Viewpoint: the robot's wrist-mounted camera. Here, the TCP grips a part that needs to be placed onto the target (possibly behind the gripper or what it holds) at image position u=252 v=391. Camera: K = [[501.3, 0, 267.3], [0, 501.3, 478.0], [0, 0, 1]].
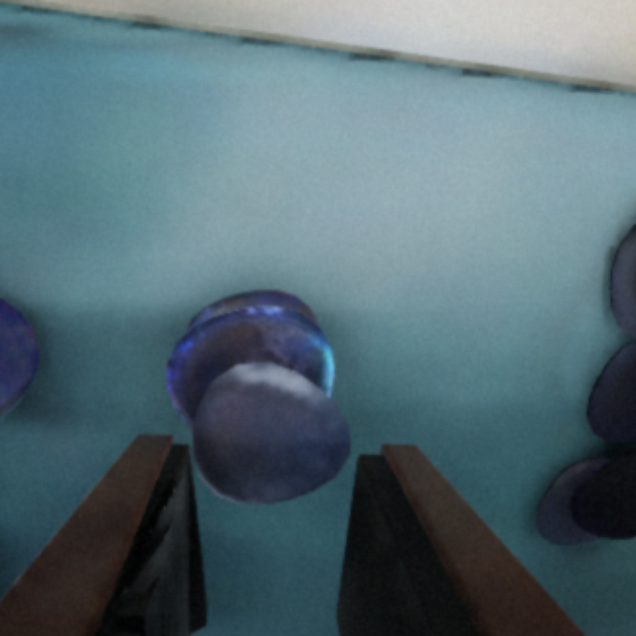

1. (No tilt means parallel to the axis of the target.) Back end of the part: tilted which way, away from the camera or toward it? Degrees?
Away from the camera, 6.7°
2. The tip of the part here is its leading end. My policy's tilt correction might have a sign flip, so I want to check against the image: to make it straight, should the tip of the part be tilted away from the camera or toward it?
The tip should be tilted away from the camera.
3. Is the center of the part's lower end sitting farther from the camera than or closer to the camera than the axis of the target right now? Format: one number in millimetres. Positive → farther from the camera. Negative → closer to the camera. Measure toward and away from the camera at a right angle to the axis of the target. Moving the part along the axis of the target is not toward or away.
+3.7
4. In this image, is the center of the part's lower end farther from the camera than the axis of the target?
Yes
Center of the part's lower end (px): (267, 437)
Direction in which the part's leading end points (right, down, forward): [-0.01, -0.54, 0.84]
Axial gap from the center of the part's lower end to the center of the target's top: 8.2 mm
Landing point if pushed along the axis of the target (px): (266, 416)
